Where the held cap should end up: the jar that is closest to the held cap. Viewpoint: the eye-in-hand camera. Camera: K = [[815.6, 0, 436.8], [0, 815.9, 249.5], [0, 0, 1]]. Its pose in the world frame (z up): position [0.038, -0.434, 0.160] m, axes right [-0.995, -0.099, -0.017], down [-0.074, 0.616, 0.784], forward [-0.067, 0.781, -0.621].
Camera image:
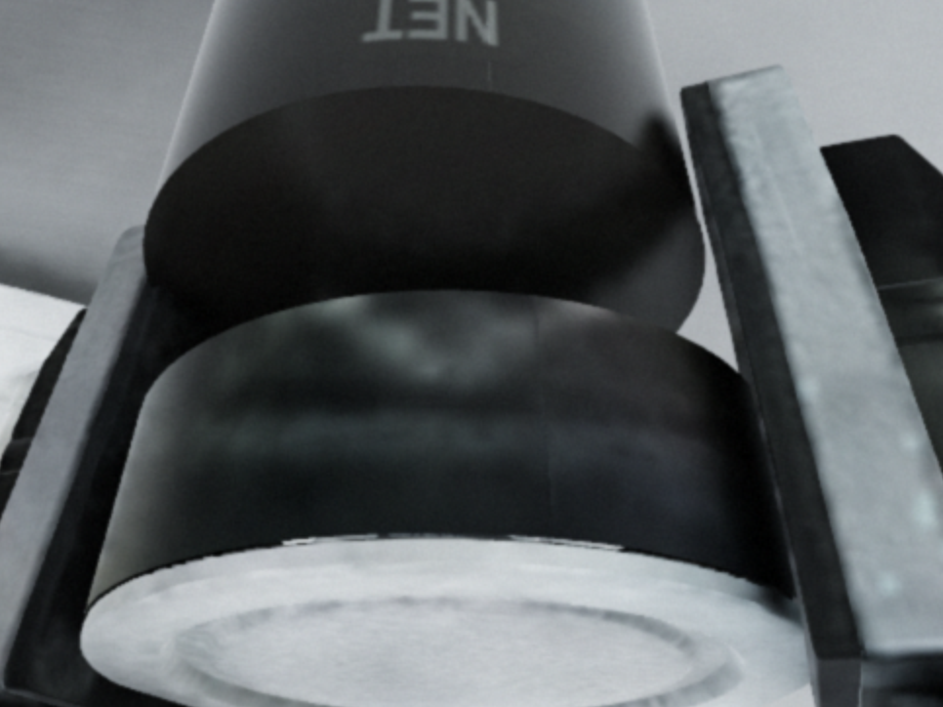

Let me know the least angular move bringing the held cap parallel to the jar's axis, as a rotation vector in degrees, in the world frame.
[-1, 0, 0]
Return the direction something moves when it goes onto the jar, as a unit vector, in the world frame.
[0.00, 0.00, -1.00]
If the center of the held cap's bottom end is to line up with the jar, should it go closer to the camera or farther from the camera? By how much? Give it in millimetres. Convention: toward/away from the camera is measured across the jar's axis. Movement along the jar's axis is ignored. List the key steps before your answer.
Leading end at [451, 468], jar at [424, 297]
Gap along the axis ≈ 12.2 mm
Pushed straight on, it lands at [452, 316]
Its miss has a component of 18.5 px farther from the camera
Scale that way ≈ 7.53 px/mm
Offset = 18.5 / 7.53 = 2.5 mm
So: 2.5 mm closer
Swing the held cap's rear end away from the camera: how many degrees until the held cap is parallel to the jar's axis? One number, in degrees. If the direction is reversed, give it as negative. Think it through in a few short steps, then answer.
Leading end at [451, 468]
10 mm back along its center line: [449, 628]
If it were straight, that would be at [450, 628]
The difference has a component of 0.5 px closer to the camera
At about 4.34 px/mm, that's 0.5 / 4.34 = 0.1 mm
Its rear end leans asin(0.1 / 10) = 1° that way, so its leading end points farther from the camera
So: 1
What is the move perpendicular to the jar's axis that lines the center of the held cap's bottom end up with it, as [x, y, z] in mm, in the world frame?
[2.3, -2.3, 0.0]
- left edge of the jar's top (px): [150, 291]
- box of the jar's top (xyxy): [140, 86, 705, 421]
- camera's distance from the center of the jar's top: 6.0 cm
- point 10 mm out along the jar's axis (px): [420, 420]
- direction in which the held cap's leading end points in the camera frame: [0.02, -0.78, 0.63]
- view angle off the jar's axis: 55°
